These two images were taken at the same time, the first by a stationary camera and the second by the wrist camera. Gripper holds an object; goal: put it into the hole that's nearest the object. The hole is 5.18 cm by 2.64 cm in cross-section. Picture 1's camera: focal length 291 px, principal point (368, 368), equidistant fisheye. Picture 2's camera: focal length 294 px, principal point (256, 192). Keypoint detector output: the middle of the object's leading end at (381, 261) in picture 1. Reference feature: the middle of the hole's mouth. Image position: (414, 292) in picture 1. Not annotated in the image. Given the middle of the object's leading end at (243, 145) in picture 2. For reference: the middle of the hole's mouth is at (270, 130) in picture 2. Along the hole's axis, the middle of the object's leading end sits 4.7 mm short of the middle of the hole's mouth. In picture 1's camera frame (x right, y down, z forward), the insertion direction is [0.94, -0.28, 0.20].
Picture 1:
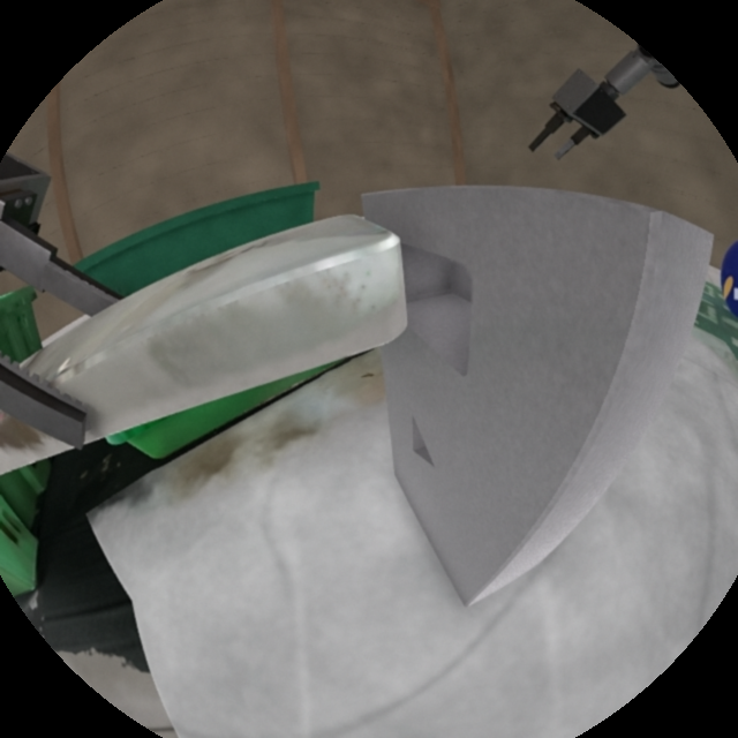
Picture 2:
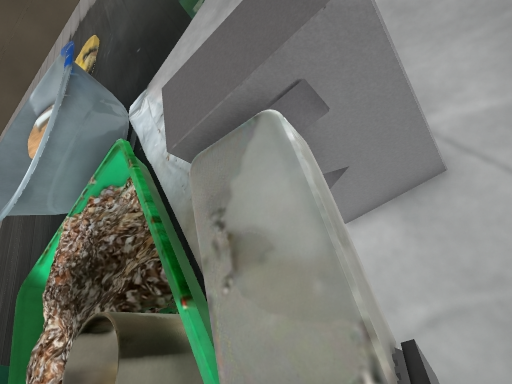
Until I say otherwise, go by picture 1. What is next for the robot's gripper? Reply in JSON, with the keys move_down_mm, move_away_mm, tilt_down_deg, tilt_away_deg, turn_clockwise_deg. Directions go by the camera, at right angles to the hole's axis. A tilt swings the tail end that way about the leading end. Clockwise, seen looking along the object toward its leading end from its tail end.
{"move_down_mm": 10.7, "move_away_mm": -9.1, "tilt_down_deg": -2, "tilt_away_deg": -3, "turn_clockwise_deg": -6}
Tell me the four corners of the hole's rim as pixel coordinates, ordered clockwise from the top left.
(377, 236), (472, 266), (466, 380), (385, 306)
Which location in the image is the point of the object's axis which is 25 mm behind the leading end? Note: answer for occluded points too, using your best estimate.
(298, 282)
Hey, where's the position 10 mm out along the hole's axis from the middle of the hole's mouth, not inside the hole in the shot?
(381, 299)
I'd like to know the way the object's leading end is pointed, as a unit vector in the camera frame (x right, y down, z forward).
[0.94, -0.30, 0.15]
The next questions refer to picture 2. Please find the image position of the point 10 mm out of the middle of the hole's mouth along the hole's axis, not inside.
(276, 145)
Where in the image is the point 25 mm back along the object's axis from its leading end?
(256, 191)
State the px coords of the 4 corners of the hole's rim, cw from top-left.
(211, 150), (301, 74), (331, 109), (247, 171)
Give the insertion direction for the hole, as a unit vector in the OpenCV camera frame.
[-0.23, -0.80, 0.56]
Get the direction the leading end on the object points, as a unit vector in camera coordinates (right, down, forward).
[-0.23, -0.83, 0.51]
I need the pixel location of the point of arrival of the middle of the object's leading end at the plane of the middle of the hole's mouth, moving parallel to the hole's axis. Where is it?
(241, 138)
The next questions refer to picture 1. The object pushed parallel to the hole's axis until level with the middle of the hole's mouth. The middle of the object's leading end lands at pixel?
(395, 259)
